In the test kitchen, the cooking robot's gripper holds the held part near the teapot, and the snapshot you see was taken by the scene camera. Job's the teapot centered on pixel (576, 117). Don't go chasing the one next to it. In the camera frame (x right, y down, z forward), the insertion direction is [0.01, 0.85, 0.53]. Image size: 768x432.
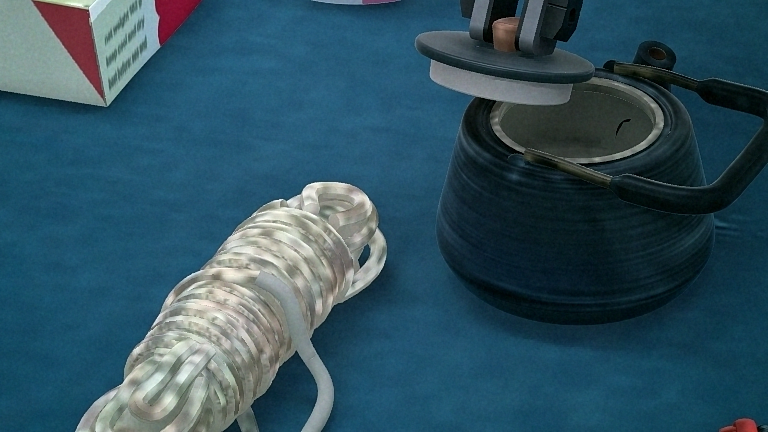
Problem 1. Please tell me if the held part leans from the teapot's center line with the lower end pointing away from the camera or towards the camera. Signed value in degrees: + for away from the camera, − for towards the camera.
-19

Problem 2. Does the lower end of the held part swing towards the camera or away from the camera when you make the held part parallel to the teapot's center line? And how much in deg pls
away, 19°

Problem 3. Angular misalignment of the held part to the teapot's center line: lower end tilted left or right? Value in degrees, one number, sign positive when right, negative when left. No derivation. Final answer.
-9

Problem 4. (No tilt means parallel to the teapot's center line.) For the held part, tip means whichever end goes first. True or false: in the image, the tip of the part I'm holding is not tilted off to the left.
False

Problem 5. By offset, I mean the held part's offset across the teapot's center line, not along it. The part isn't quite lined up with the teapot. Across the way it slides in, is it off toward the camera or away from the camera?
toward
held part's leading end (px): (499, 88)
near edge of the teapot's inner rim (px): (577, 157)
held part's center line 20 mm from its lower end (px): (509, 30)
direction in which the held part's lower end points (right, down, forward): [-0.16, 0.96, 0.23]
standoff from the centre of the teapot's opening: 13.5 mm
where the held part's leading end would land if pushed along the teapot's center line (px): (499, 122)
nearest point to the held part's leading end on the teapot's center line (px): (577, 83)
